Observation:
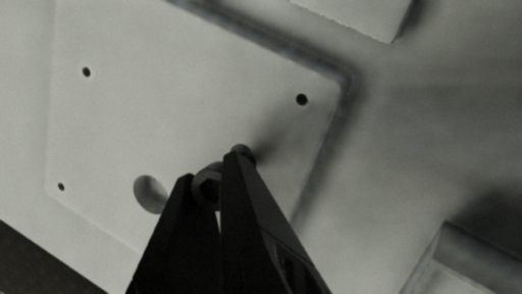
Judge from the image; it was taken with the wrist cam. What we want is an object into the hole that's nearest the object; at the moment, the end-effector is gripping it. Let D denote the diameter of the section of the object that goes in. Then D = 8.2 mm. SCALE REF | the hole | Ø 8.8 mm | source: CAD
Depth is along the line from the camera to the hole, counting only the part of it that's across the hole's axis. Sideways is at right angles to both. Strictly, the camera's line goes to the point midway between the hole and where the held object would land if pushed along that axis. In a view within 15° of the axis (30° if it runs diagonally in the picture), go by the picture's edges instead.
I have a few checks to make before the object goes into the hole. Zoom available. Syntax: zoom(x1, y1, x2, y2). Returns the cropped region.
zoom(170, 110, 290, 230)
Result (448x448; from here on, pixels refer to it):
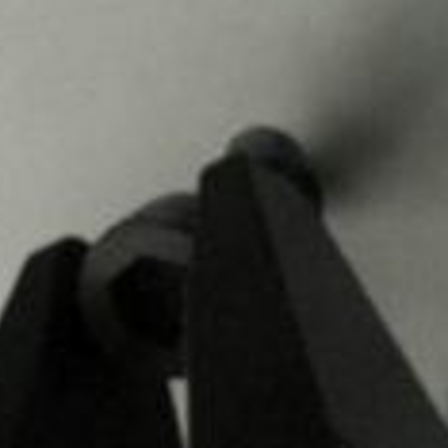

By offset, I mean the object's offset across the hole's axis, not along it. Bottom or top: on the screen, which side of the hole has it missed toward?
bottom
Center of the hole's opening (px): (268, 172)
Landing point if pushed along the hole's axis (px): (297, 186)
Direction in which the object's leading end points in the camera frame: [0.31, -0.24, 0.92]
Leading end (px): (280, 201)
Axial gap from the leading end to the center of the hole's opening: 3.3 mm

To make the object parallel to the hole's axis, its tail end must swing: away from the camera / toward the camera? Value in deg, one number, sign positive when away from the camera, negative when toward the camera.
13

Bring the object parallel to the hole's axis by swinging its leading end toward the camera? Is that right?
Yes

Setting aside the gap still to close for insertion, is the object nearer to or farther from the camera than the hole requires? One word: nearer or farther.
nearer

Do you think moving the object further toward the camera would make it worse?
Yes
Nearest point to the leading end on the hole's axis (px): (250, 187)

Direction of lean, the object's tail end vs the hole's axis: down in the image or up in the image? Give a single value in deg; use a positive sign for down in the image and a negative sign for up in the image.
-1

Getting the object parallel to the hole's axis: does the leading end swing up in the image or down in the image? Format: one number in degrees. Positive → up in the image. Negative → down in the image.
1
